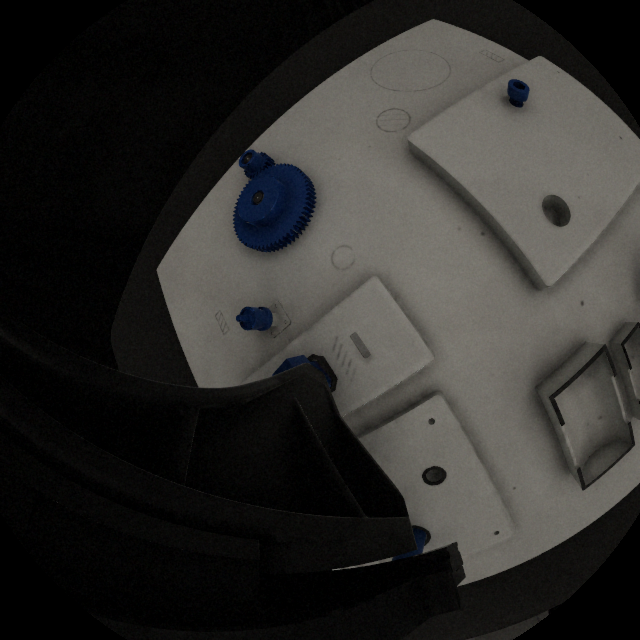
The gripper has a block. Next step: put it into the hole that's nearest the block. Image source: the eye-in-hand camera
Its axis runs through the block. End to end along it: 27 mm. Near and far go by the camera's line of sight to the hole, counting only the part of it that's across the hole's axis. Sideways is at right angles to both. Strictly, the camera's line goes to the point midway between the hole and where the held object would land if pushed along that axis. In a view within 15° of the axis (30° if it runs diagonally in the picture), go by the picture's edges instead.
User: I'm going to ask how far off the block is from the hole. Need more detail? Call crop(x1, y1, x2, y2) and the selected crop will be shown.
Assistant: crop(270, 330, 370, 430)
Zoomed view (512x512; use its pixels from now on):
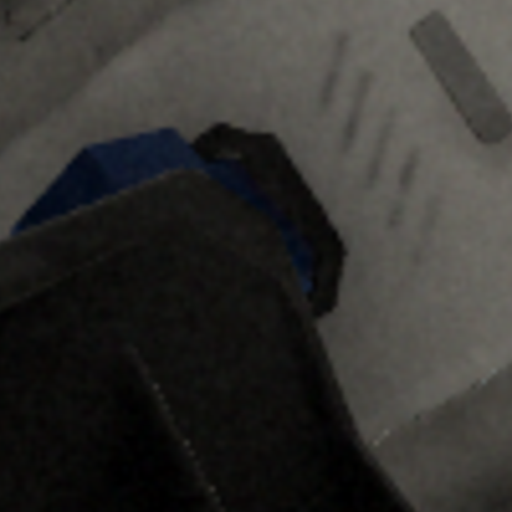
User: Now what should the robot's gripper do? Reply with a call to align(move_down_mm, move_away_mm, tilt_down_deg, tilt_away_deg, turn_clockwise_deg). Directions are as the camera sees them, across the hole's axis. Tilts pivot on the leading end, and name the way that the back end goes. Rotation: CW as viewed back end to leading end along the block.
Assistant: align(0.6, -0.1, -1, 1, 0)
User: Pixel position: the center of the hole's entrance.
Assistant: (258, 228)
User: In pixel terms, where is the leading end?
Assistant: (249, 225)
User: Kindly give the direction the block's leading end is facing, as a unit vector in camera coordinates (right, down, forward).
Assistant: [0.42, 0.01, 0.91]
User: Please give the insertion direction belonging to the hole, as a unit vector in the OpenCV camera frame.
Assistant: [0.44, 0.01, 0.90]
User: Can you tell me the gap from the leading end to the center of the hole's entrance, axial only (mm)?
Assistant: 1
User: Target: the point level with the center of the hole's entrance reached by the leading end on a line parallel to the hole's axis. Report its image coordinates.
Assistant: (255, 223)
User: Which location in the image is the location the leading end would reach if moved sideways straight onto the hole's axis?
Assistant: (252, 230)
